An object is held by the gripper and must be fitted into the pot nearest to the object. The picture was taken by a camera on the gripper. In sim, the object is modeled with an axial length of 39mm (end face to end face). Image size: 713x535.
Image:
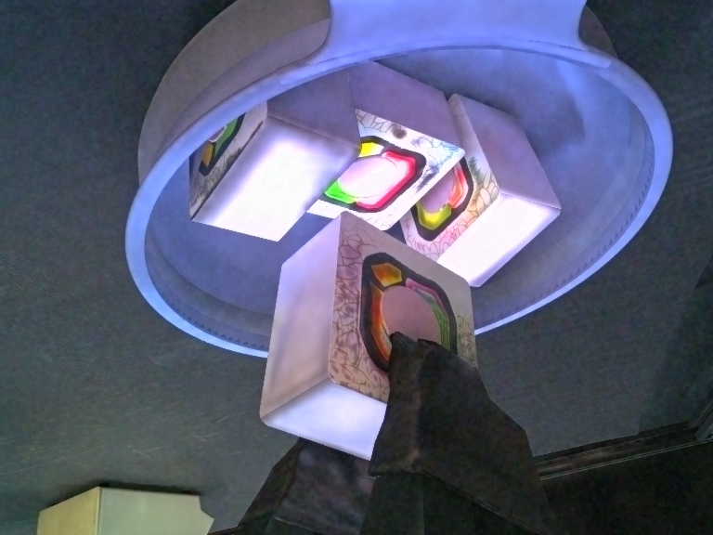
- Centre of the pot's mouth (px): (401,252)
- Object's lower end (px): (377,270)
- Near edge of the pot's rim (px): (363,58)
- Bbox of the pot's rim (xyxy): [146, 47, 651, 356]
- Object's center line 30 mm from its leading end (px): (374,390)
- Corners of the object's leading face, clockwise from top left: (283,259), (341,207), (469,281), (405,320)
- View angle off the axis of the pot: 58 deg
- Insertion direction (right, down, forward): [-0.16, -0.84, 0.52]
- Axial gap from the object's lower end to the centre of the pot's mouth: 4.4 mm
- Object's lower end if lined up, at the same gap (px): (405,268)
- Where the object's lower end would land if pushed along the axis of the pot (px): (373,254)
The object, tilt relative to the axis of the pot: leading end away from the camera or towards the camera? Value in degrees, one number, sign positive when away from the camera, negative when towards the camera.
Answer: 9
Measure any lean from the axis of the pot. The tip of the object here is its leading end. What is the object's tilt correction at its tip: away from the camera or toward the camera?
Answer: The tip needs 9° toward the camera.
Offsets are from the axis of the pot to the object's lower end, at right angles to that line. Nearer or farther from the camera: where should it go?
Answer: farther
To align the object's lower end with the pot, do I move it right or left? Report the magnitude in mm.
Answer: Right, 6.3 mm
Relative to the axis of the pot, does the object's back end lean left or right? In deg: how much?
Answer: Left, 10 deg
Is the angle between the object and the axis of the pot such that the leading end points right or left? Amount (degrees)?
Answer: Right, 10 deg
